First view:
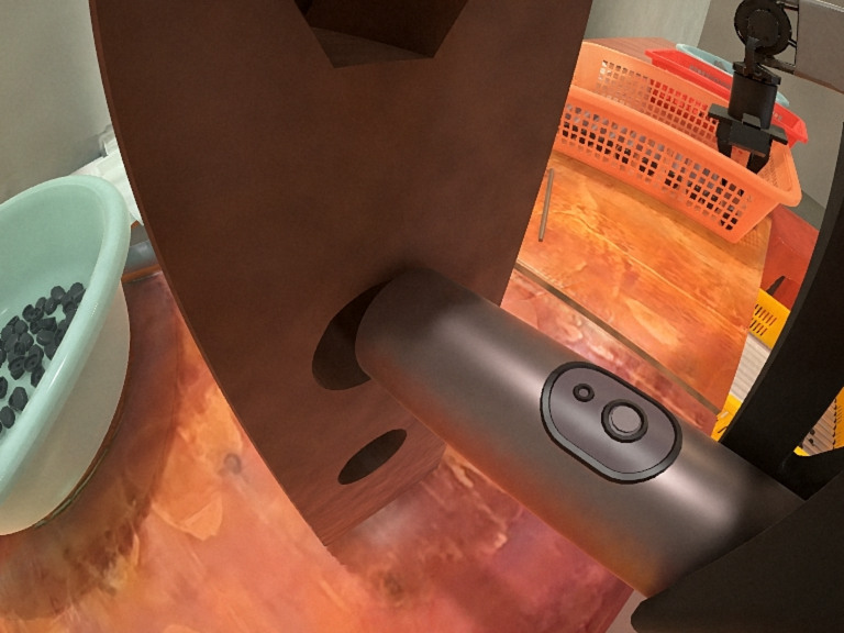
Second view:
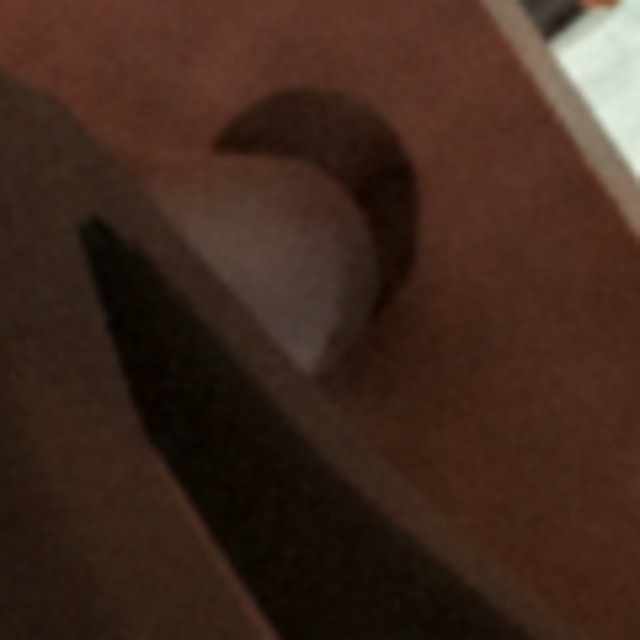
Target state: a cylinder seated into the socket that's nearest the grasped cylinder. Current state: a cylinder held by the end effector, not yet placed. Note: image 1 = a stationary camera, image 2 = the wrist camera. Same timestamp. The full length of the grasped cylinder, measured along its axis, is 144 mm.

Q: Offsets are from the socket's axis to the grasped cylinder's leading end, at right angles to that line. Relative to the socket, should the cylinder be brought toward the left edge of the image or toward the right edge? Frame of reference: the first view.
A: It should be brought toward the left edge.
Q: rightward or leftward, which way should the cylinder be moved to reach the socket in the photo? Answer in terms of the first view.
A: leftward
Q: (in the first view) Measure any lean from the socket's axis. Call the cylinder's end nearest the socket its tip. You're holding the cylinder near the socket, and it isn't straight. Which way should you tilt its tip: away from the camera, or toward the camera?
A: toward
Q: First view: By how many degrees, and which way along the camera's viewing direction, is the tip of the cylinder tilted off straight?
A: 9° away from the camera
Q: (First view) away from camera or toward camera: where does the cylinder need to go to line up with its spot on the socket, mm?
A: away from camera, 3 mm
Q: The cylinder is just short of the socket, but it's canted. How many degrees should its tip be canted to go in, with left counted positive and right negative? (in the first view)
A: -7°
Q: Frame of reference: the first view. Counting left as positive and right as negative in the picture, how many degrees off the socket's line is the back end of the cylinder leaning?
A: -7°
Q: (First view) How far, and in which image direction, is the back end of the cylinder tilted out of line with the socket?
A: 7° to the right
